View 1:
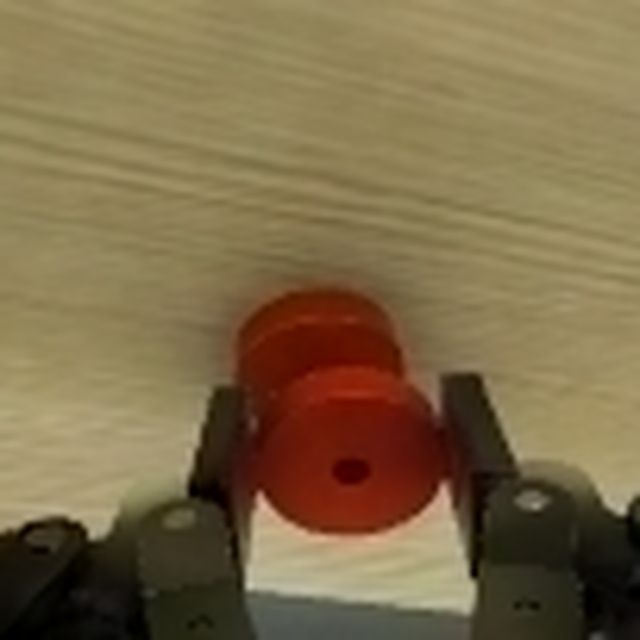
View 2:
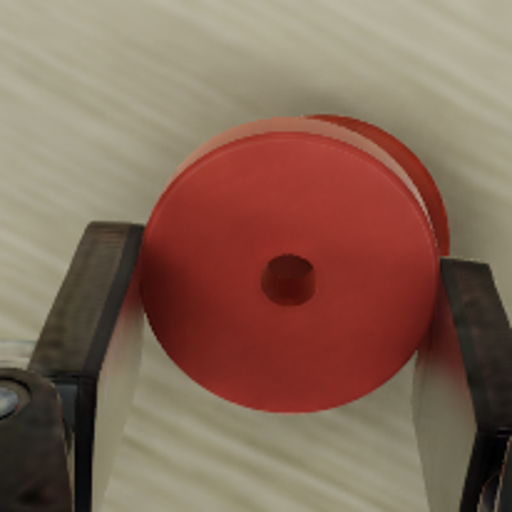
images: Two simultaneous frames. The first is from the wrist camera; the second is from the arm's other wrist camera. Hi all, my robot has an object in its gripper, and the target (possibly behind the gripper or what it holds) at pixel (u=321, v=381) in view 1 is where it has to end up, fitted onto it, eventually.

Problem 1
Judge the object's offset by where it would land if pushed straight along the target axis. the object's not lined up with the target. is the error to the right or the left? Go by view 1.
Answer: to the right
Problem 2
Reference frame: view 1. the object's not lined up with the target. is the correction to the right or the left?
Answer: to the left
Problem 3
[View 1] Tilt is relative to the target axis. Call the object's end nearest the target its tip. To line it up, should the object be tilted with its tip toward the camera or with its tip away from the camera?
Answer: Tilt it 11.4° with its tip toward the camera.
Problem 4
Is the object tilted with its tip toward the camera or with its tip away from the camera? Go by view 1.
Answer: It's tilted 11.4° with its tip away from the camera.
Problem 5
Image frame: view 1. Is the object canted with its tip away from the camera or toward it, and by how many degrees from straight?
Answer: Tip away from the camera, 11.4°
